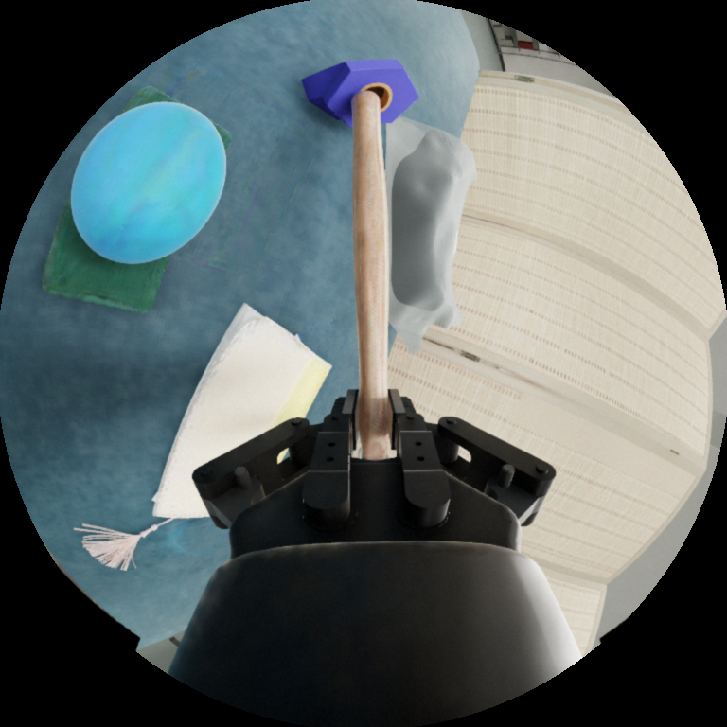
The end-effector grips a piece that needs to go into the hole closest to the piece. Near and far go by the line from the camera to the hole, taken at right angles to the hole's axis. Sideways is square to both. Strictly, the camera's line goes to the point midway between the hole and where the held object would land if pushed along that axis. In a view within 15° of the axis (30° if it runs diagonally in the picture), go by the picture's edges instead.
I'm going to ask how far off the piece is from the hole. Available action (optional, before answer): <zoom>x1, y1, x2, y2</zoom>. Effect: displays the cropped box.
<zoom>310, 40, 460, 190</zoom>
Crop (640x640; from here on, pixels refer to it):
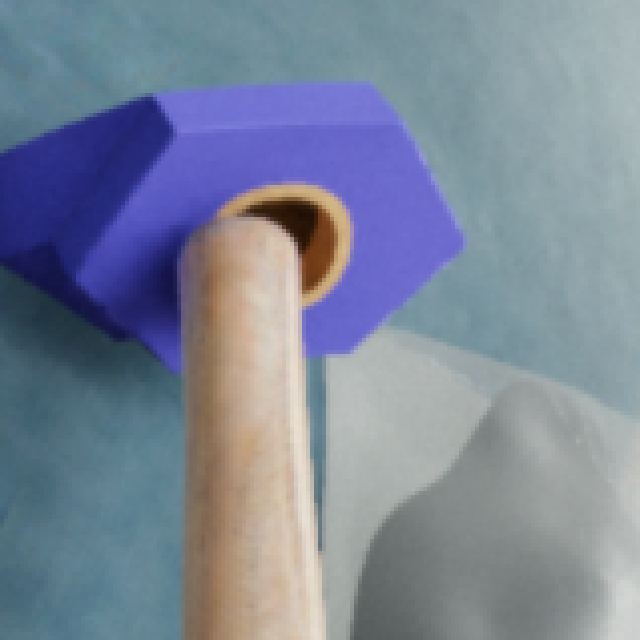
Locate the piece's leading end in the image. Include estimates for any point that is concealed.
[238, 263]
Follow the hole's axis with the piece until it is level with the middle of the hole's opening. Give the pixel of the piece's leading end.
[235, 256]
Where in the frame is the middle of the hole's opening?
[277, 252]
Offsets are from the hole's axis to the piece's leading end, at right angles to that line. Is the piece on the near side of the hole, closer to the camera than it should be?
Yes
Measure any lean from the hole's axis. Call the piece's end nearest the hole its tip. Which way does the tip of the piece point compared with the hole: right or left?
Right
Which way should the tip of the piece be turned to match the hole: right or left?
Left
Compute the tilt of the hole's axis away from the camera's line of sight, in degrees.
41°
